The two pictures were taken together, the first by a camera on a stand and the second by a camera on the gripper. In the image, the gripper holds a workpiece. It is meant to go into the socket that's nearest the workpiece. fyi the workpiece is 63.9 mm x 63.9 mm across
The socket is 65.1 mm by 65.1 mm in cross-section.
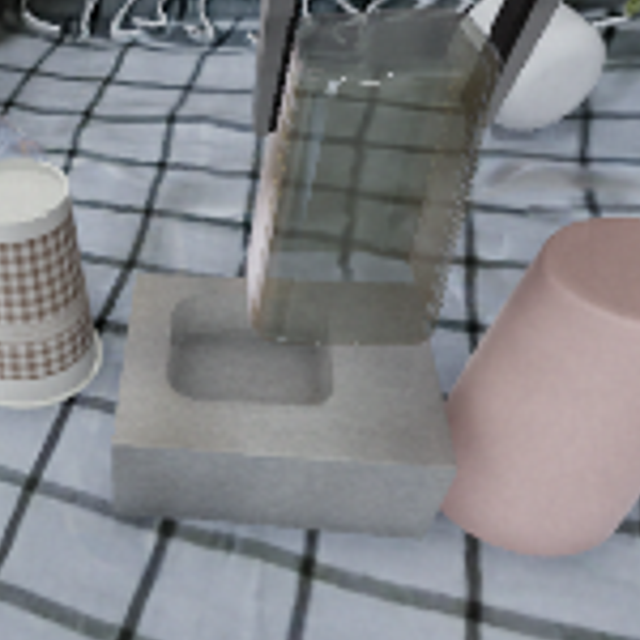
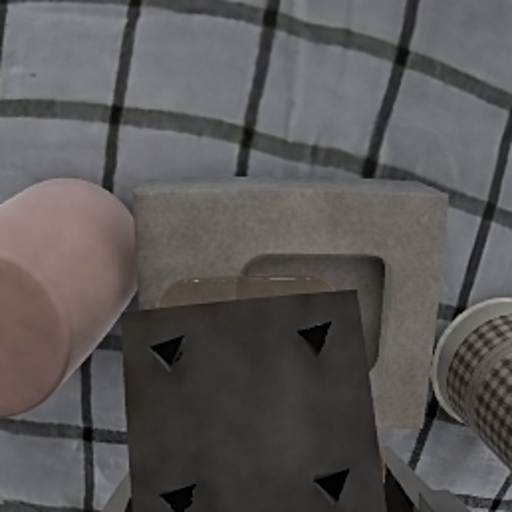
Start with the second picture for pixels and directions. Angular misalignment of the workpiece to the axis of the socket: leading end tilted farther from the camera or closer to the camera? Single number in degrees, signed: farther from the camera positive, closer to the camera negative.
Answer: -5.4

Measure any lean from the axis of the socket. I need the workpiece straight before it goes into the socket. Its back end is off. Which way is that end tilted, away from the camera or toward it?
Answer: Away from the camera.

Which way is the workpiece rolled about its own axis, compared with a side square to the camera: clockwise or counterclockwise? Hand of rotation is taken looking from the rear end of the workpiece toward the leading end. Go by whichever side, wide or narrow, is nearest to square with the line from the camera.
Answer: clockwise

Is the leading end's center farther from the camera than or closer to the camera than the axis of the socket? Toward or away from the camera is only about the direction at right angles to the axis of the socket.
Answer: closer

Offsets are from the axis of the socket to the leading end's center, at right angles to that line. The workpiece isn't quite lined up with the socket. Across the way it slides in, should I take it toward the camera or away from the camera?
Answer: away
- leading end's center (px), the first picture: (334, 295)
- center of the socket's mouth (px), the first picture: (248, 346)
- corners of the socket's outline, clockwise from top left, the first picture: (174, 293), (325, 299), (336, 408), (164, 397)
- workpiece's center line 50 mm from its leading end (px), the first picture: (360, 169)
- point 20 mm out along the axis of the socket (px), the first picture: (255, 309)
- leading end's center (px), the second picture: (249, 357)
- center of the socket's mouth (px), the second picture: (316, 331)
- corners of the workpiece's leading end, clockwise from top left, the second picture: (153, 278), (340, 272), (332, 426), (169, 433)
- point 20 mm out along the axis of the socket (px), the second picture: (322, 349)
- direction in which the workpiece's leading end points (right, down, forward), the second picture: [-0.08, -0.54, 0.84]
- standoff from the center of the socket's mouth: 0.0291 m
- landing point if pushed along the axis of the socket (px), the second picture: (247, 330)
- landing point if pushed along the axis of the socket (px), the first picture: (319, 351)
